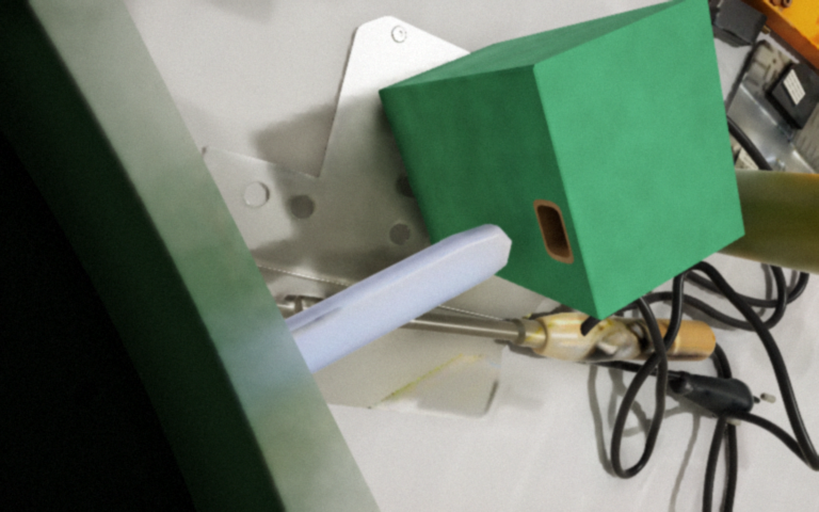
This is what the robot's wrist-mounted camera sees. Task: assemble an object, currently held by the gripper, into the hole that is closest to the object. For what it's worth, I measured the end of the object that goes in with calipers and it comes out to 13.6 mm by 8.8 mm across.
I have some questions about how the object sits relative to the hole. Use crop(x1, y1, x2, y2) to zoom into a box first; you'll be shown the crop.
crop(350, 90, 650, 390)
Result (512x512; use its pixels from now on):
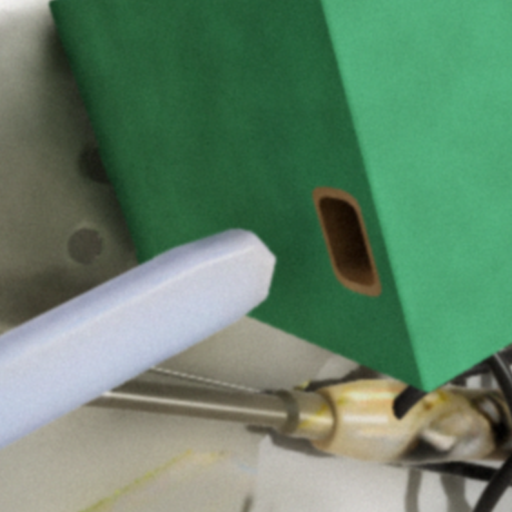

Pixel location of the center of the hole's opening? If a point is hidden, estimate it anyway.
(346, 241)

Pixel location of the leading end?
(265, 250)

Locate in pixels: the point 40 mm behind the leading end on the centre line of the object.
(39, 369)

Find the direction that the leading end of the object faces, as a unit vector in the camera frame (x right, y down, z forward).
[0.85, -0.44, 0.28]

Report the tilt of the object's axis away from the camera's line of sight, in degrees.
64.8°

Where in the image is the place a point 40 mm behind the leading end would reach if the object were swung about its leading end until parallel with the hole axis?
(38, 366)

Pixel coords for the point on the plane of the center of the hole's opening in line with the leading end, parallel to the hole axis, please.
(308, 227)

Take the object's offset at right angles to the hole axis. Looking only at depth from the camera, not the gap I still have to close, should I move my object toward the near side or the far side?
Toward the near side.

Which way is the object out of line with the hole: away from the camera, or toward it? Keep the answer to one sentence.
It is out of line away from the camera.

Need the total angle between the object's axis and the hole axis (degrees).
0.7°
